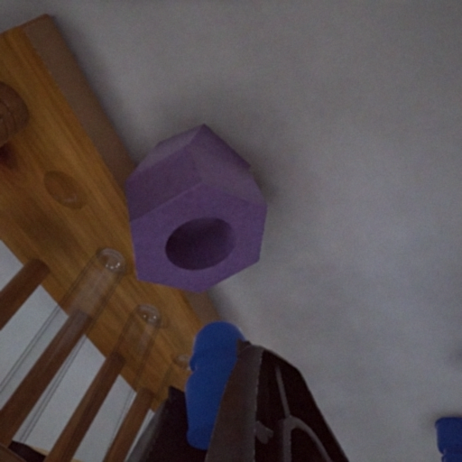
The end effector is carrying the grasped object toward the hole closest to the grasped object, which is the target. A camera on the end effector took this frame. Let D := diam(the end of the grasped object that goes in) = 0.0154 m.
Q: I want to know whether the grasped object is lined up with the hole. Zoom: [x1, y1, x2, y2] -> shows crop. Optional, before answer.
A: [80, 150, 320, 390]
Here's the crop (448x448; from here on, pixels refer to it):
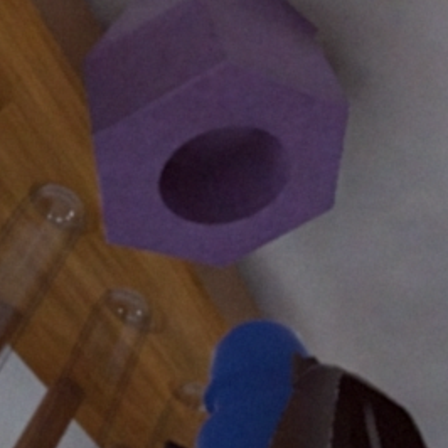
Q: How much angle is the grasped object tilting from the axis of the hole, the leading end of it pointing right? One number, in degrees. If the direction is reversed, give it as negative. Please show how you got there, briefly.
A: Leading end at (254, 336)
10 mm back along its center line: (270, 422)
If it were straight, that would be at (278, 419)
The difference has a component of 8.1 px left
At about 10.05 px/mm, that's 8.1 / 10.05 = 0.8 mm
Its back end leans asin(0.8 / 10) = 5° that way, so its leading end points right
Final answer: 5
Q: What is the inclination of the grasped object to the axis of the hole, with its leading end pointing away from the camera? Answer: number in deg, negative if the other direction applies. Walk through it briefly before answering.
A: Leading end at (254, 336)
10 mm back along its center line: (270, 422)
If it were straight, that would be at (278, 419)
The difference has a component of 1.4 px away from the camera
At about 4.71 px/mm, that's 1.4 / 4.71 = 0.3 mm
Its back end leans asin(0.3 / 10) = 2° that way, so its leading end points toward the camera
Final answer: -2
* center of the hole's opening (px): (226, 178)
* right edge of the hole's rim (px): (290, 158)
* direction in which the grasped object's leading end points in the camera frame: [-0.19, -0.70, 0.69]
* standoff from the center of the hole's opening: 24.4 mm
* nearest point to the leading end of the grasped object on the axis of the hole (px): (272, 330)
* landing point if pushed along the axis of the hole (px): (211, 182)
